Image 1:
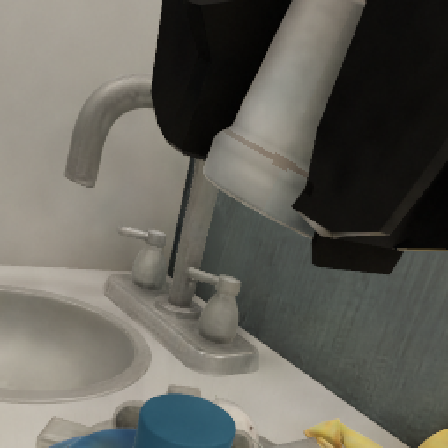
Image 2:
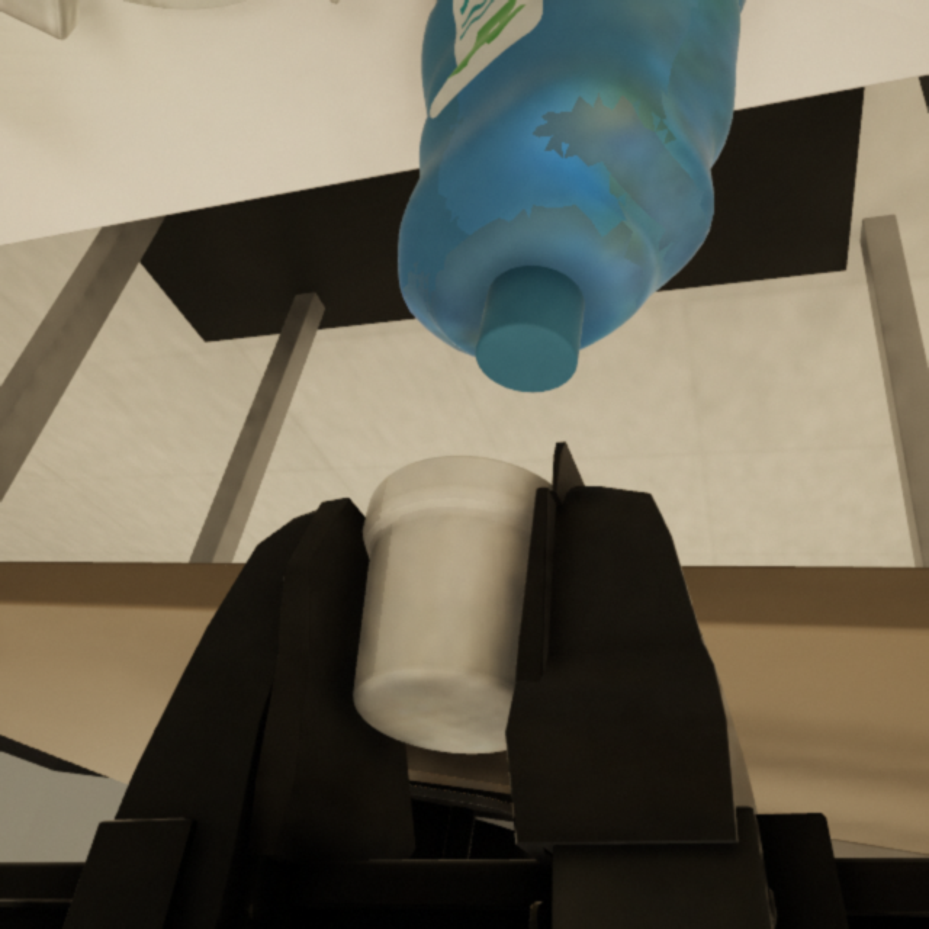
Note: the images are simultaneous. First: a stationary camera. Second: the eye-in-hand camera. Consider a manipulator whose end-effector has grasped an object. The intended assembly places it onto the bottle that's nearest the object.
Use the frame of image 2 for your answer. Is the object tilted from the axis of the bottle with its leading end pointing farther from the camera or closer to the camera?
farther
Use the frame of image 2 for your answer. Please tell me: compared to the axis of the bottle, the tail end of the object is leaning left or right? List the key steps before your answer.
Leading end at (472, 523)
20 mm back along its center line: (451, 680)
If it were straight, that would be at (442, 689)
The difference has a component of 7.9 px right
At about 9.71 px/mm, that's 7.9 / 9.71 = 0.8 mm
Its tail end leans asin(0.8 / 20) = 2° that way, so its leading end points left
Final answer: right
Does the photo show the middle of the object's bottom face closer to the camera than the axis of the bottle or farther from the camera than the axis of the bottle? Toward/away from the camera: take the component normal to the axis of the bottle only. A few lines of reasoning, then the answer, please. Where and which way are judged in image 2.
Image 2: leading end at (472, 523), bottle at (525, 361)
Image 1: leading end at (283, 214), bottle at (189, 416)
Let g be the gap along the axis, d the offset away from image 2's camera, and s the offset to the right in image 2
s ≈ -3.2 mm
In image 2 it looks 19.7 mm out along the axis: 0.75 g + 0.66 d + 0.01 s = 19.7
In image 1 it looks 5.8 mm across the axis (right is positive): -0.94 d + 0.34 s = 5.8
Solving: g = 32.8 mm, d = -7.3 mm
Final answer: closer
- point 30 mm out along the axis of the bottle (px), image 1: (237, 227)
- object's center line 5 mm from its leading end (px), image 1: (299, 179)
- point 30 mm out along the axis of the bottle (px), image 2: (497, 537)
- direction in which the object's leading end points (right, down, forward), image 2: [0.11, -0.74, 0.66]
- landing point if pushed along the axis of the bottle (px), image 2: (509, 323)
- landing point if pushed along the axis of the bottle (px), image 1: (227, 408)
